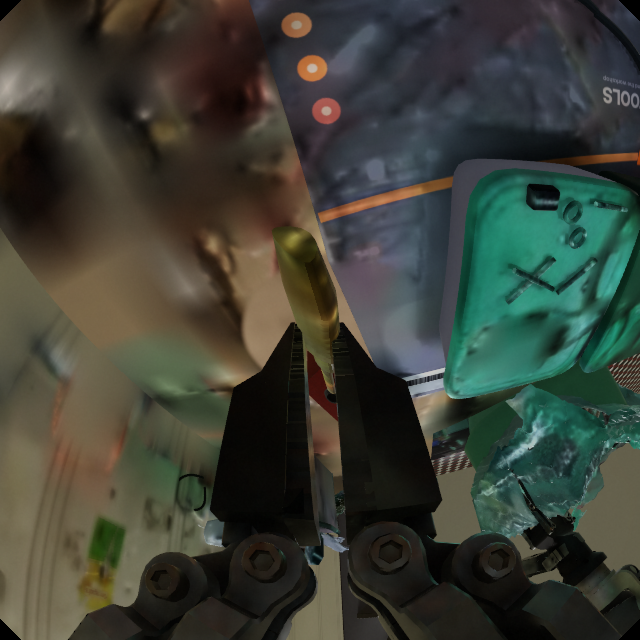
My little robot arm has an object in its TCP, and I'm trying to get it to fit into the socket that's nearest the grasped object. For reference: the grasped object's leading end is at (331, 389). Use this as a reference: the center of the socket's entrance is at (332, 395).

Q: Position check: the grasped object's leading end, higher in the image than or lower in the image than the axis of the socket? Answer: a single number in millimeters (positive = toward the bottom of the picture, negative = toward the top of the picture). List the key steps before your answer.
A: Leading end at (331, 389), socket at (332, 395)
Gap along the axis ≈ 36.8 mm
Pushed straight in, it lands at (332, 395)
Its miss has a component of 0.6 px toward the top of the picture
Scale that way ≈ 1.49 px/mm
Offset = 0.6 / 1.49 = 0.4 mm
=> -0.4

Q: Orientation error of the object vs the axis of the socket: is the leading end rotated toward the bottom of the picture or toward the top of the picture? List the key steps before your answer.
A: Leading end at (331, 389)
50 mm back along its center line: (326, 363)
If it were straight, that would be at (329, 375)
The difference has a component of 12.6 px toward the top of the picture
At about 2.56 px/mm, that's 12.6 / 2.56 = 4.9 mm
Its tail end leans asin(4.9 / 50) = 6° that way, so its leading end points toward the bottom of the picture
=> down

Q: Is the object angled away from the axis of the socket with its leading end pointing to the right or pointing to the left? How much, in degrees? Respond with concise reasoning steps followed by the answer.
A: Leading end at (331, 389)
50 mm back along its center line: (326, 363)
If it were straight, that would be at (329, 375)
The difference has a component of 2.9 px to the left
At about 2.61 px/mm, that's 2.9 / 2.61 = 1.1 mm
Its tail end leans asin(1.1 / 50) = 1° that way, so its leading end points to the right
=> 1 degree right

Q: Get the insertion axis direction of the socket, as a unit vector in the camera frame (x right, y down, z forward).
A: [0.06, 0.33, 0.94]

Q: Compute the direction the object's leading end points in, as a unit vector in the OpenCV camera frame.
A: [0.08, 0.42, 0.90]

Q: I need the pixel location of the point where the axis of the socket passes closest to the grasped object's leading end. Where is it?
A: (330, 390)

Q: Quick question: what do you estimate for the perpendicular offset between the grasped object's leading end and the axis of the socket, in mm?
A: 0.5
